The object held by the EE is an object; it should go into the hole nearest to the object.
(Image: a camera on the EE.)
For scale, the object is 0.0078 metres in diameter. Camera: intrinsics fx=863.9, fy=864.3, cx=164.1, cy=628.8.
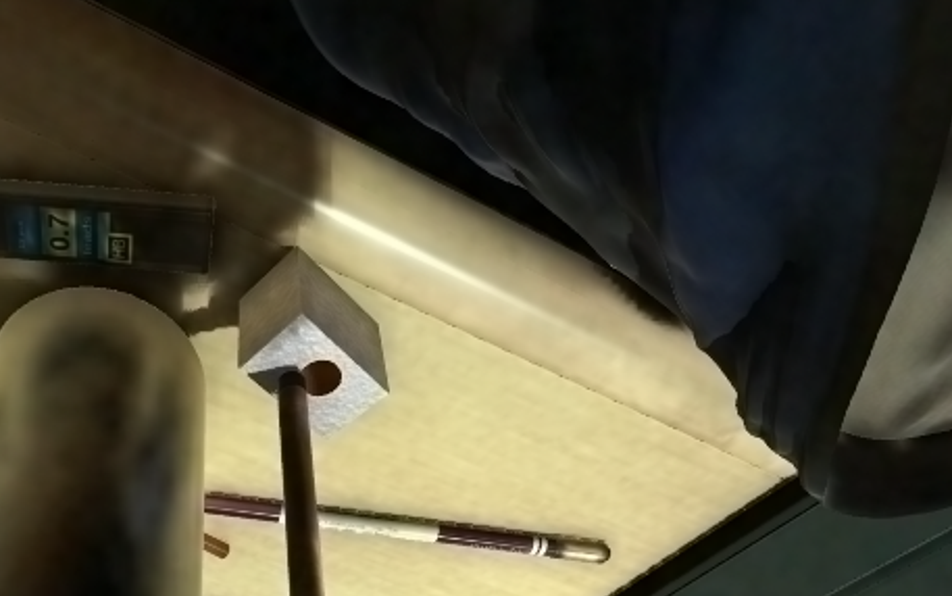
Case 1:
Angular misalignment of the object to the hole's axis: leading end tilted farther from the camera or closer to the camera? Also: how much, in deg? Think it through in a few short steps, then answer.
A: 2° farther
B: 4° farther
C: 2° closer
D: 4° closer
If it were straight, the object would be seen about 35° from end-on
It's seen about 39° from end-on
Its rear end leans 39 - 35 = 4° farther from the camera, so its leading end points closer to the camera
Answer: D

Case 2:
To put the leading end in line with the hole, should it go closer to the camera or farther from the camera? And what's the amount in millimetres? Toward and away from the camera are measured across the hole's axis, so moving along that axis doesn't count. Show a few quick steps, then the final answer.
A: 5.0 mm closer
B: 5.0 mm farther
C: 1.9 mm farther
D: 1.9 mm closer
Leading end at (291, 380), hole at (320, 378)
Gap along the axis ≈ 2.0 mm
Pushed straight in, it lands at (290, 376)
Its miss has a component of 5.8 px closer to the camera
Scale that way ≈ 3.08 px/mm
Offset = 5.8 / 3.08 = 1.9 mm
Answer: C

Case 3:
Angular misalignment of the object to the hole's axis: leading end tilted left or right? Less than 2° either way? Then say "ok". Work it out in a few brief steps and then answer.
Leading end at (291, 380)
50 mm back along its center line: (301, 515)
If it were straight, that would be at (296, 504)
The difference has a component of 3.4 px right
At about 4.22 px/mm, that's 3.4 / 4.22 = 0.8 mm
Its rear end leans asin(0.8 / 50) = 1° that way, so its leading end points left
Answer: ok
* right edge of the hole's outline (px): (341, 376)
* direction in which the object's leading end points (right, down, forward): [0.04, -0.82, 0.57]
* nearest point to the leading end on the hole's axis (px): (320, 382)
